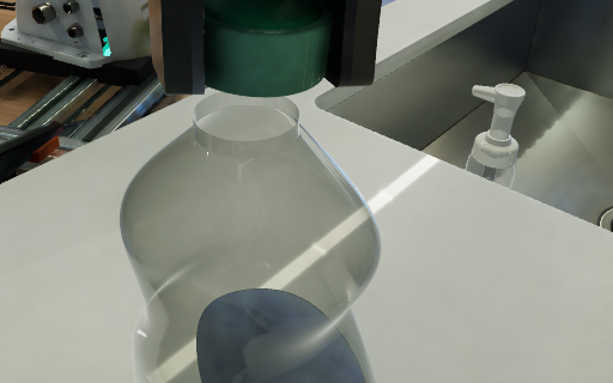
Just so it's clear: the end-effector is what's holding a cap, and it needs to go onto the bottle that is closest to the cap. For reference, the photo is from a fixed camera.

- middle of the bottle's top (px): (246, 129)
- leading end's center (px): (253, 62)
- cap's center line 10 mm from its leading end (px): (257, 15)
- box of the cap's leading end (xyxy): [179, 32, 325, 98]
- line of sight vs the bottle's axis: 59°
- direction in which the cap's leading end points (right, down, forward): [-0.11, 0.80, 0.59]
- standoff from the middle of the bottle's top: 17.4 mm
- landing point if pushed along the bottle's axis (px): (254, 135)
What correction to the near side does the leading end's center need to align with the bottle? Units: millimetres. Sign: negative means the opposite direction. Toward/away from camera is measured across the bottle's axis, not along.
-2.5
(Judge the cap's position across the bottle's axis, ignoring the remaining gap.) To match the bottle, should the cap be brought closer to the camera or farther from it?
Farther
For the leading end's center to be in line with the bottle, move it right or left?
left
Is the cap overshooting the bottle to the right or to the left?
right
